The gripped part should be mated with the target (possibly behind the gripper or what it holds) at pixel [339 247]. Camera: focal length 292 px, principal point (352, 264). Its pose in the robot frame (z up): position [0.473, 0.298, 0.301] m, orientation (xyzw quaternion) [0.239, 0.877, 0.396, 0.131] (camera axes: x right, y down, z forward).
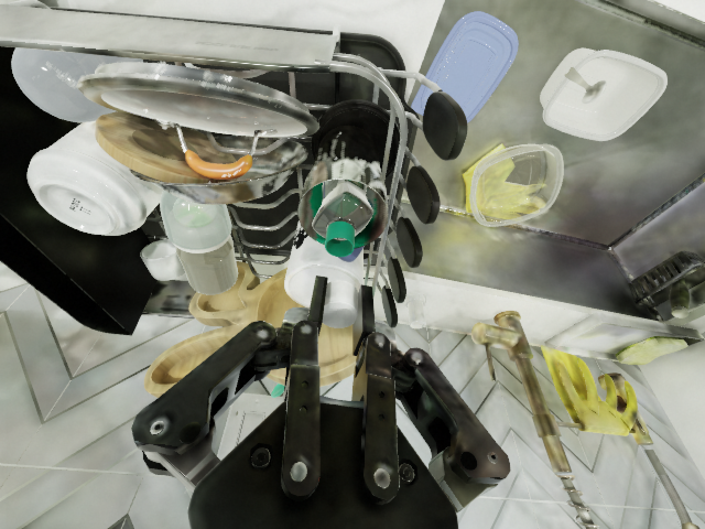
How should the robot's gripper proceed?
Tilt the gripped part's rear end 11 deg to the far side, pivoting on its leading end. Shift the gripped part 0.0026 m left and 0.0058 m to the near side. Then guide it straight on.
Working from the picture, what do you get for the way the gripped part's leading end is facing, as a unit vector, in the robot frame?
[0.14, 0.13, -0.98]
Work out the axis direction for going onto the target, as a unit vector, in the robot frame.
[0.00, 0.00, -1.00]
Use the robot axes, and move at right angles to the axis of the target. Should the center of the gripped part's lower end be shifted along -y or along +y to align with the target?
-y
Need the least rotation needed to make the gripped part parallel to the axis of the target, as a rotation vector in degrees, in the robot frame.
[-7, 8, 0]
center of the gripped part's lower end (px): (339, 294)
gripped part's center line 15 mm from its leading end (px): (338, 312)
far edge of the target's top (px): (338, 257)
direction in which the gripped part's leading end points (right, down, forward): [-0.01, -0.63, 0.78]
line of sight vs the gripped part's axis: 45 deg
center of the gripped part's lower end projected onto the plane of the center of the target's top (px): (342, 253)
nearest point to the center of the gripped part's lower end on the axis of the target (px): (335, 288)
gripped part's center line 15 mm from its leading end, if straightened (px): (337, 314)
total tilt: 11 deg
